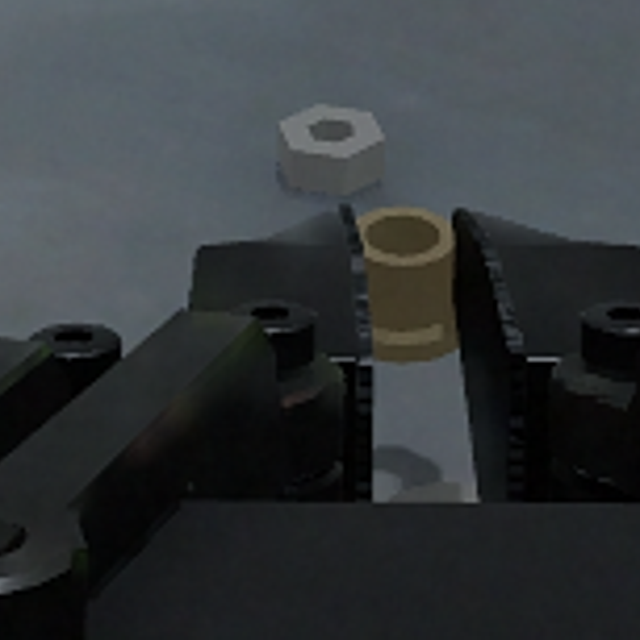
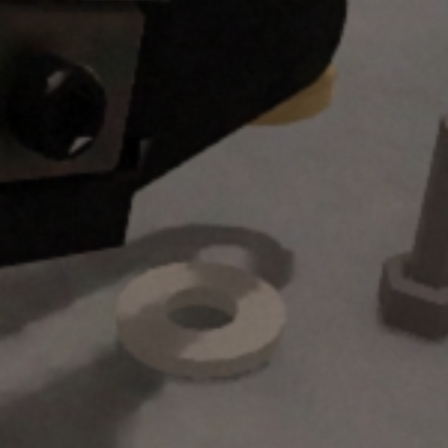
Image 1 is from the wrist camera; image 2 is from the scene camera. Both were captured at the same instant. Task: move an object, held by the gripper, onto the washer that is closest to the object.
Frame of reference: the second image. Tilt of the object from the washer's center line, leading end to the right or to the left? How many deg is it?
Right, 1 deg

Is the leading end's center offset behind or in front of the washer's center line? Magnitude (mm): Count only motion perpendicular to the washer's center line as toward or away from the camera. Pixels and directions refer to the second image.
Behind, 11.3 mm

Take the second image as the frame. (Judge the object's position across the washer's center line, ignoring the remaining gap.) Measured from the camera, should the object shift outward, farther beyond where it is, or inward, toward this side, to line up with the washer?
Inward

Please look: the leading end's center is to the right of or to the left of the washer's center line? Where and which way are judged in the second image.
Right

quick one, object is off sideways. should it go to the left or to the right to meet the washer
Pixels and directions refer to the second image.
to the left
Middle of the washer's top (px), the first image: (453, 537)
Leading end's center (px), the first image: (400, 319)
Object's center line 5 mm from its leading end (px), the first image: (401, 272)
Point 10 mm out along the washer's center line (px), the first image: (458, 444)
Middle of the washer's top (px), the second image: (200, 308)
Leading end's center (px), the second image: (256, 89)
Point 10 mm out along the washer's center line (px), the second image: (206, 212)
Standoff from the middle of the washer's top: 15.9 mm
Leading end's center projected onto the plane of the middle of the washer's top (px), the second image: (242, 245)
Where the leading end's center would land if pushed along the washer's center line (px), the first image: (395, 463)

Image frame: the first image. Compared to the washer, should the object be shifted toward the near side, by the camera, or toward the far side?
Toward the near side, 10.4 mm.
